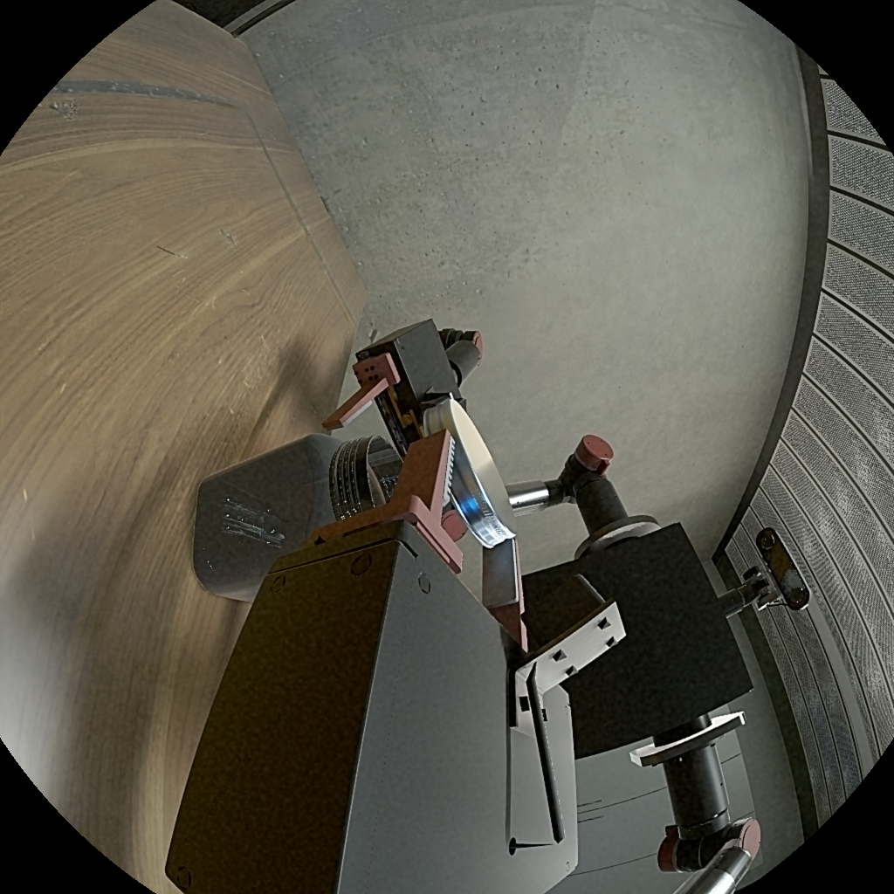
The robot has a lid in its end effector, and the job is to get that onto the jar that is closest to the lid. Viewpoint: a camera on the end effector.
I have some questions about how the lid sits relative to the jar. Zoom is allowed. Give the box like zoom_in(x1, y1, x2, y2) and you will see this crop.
zoom_in(310, 360, 570, 620)
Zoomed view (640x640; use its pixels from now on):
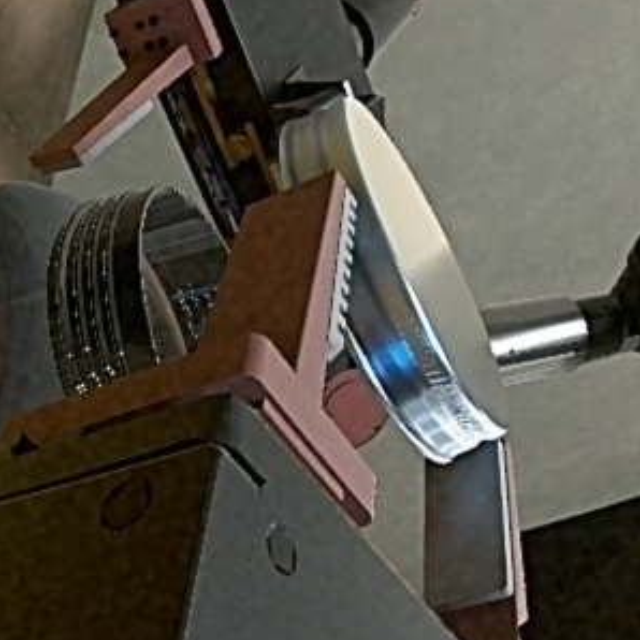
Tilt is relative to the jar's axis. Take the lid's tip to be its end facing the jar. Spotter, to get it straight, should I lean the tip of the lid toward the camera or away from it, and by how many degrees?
Toward the camera, 4°
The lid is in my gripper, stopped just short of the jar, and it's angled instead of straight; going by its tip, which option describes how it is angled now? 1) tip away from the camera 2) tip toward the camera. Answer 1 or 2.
1
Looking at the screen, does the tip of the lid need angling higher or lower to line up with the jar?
Higher
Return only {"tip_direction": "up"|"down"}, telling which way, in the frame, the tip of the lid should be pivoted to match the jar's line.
{"tip_direction": "up"}
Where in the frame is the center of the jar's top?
(216, 338)
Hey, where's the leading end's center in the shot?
(371, 292)
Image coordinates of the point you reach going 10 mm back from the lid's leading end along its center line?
(411, 274)
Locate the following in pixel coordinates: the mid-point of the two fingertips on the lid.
(392, 345)
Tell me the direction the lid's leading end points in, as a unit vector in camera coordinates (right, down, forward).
[-0.88, 0.43, 0.21]
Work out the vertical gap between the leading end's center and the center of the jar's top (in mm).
37.9
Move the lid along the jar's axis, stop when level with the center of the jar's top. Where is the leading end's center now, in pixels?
(216, 339)
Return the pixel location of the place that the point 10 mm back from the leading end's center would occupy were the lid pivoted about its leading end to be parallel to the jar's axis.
(413, 279)
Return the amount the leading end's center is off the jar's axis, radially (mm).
0.2
